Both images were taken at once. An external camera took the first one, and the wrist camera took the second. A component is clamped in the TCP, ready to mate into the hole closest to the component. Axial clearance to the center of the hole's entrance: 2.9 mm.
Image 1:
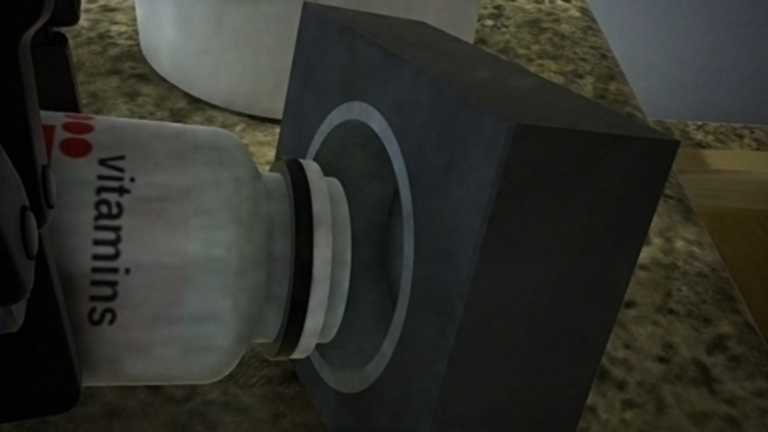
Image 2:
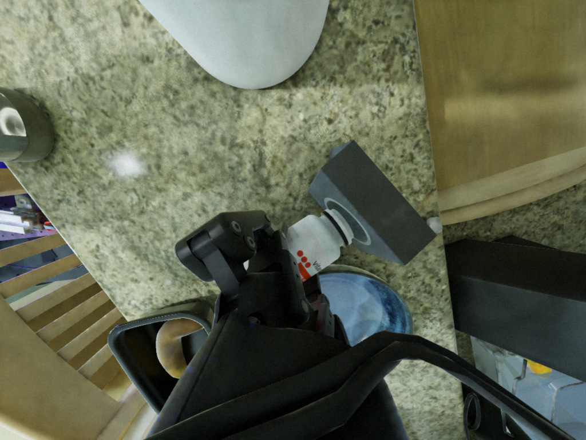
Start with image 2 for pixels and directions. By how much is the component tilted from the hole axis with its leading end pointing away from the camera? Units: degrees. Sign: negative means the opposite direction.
-1
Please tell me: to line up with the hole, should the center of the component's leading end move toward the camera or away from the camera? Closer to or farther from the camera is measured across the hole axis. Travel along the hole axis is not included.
toward
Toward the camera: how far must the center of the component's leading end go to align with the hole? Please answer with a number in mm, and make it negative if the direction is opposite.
3.1
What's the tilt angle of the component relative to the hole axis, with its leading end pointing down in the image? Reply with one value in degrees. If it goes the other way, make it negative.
8
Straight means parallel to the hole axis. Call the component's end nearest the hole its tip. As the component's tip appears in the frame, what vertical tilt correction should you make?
Tip tilted up
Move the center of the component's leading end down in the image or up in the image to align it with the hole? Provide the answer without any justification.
down
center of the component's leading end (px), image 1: [326, 259]
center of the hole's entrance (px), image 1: [342, 245]
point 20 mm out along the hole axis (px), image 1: [249, 243]
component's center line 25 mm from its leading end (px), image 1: [203, 254]
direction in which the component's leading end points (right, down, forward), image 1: [0.94, 0.06, 0.33]
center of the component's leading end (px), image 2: [342, 223]
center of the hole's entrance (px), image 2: [345, 221]
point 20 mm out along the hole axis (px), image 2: [330, 235]
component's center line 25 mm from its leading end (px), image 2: [320, 237]
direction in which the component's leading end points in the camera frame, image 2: [0.83, -0.55, 0.02]
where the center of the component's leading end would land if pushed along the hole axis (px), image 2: [344, 221]
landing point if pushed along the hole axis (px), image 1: [339, 259]
